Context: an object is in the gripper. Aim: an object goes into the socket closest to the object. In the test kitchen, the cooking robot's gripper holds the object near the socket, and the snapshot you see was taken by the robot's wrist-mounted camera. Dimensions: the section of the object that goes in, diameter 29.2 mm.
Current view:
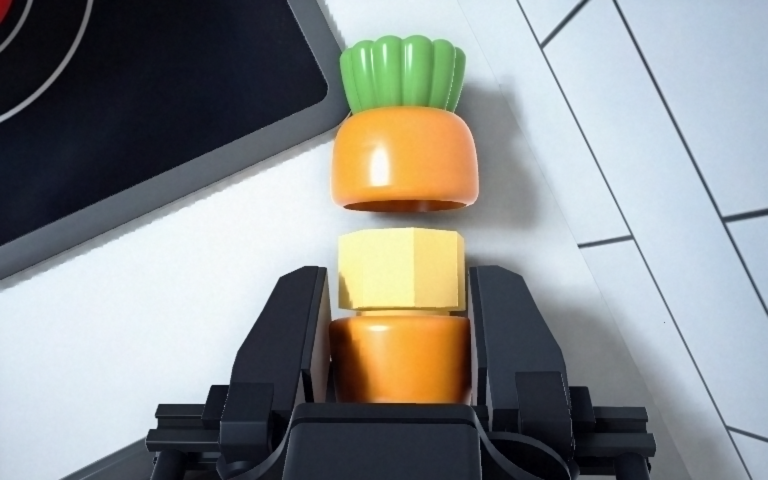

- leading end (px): (402, 237)
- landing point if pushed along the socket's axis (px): (401, 206)
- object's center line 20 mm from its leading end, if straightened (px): (403, 318)
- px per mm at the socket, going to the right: 4.0
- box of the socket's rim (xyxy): [342, 199, 466, 211]
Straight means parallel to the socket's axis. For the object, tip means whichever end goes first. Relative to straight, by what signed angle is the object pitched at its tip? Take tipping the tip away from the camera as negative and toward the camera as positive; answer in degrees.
-5°
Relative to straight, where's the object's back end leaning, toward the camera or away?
It's leaning toward the camera.
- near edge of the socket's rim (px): (404, 199)
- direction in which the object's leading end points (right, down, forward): [0.00, -0.99, 0.14]
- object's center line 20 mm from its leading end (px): (402, 318)
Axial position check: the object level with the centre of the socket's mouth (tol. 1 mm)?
no
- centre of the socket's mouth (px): (404, 206)
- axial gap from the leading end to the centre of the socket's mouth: 7.8 mm
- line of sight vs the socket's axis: 84°
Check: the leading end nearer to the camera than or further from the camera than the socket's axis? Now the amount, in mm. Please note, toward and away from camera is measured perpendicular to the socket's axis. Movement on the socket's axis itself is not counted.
Hard to tell from this view: probably between 5.0 mm nearer and 6.0 mm further. A closer look or another angle would help.
